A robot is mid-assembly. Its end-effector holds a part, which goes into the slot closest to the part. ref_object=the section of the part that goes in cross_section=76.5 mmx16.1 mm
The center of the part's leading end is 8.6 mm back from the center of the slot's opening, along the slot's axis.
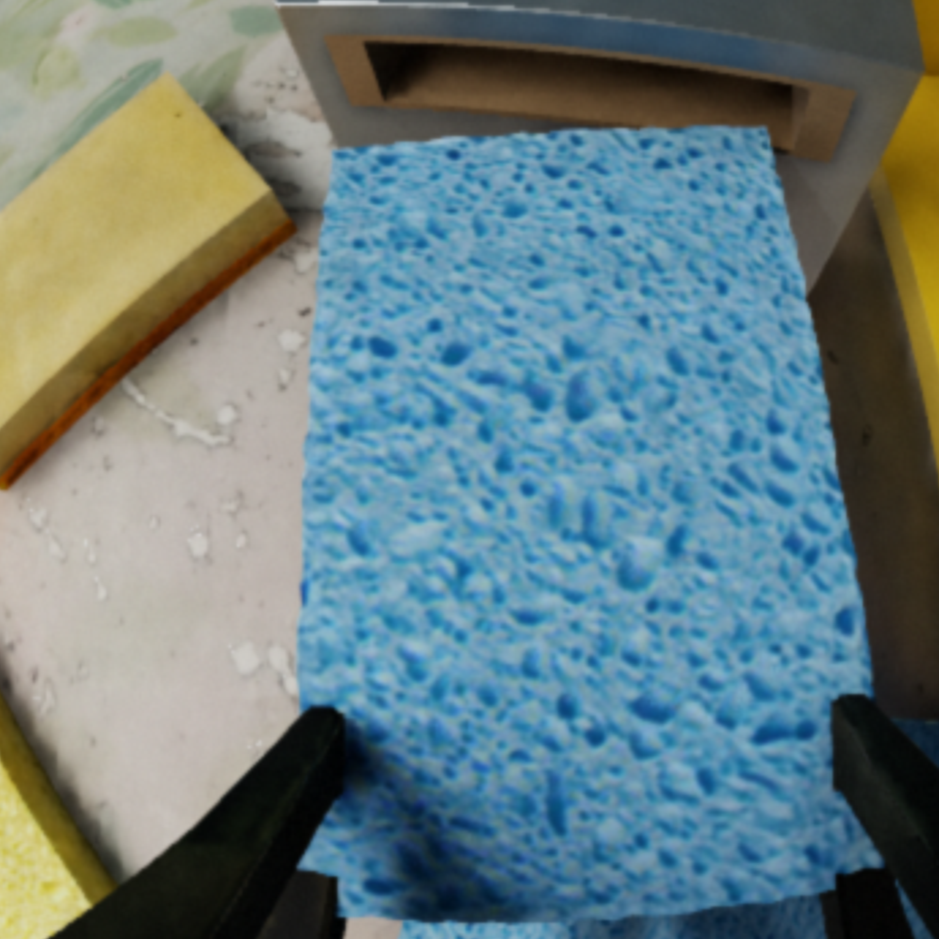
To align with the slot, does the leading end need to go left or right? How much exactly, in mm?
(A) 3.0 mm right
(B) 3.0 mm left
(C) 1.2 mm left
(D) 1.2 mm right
A

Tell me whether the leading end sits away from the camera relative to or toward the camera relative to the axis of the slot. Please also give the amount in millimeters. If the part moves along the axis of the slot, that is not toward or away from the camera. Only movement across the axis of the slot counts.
Away, 10.6 mm

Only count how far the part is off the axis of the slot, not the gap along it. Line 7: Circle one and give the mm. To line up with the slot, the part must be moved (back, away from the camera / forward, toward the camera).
Forward, toward the camera, 10.6 mm

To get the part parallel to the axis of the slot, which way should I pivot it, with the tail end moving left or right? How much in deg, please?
Left, 13 degrees

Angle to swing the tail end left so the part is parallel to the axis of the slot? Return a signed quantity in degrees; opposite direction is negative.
13

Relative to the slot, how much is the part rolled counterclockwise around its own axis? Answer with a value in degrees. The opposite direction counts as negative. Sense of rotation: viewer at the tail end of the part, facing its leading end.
0

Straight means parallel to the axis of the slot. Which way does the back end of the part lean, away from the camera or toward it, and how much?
Toward the camera, 5 degrees.

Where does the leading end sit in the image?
(550, 157)

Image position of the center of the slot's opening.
(582, 88)

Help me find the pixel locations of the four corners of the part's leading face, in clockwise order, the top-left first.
(330, 148), (765, 120), (750, 176), (352, 201)

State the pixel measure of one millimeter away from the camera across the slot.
3.8

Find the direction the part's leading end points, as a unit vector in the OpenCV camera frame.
[-0.04, -0.92, 0.39]

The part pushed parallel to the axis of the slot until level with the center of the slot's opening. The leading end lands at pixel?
(558, 121)

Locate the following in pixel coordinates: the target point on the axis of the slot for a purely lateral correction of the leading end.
(575, 124)

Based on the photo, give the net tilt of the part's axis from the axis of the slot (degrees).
14 degrees
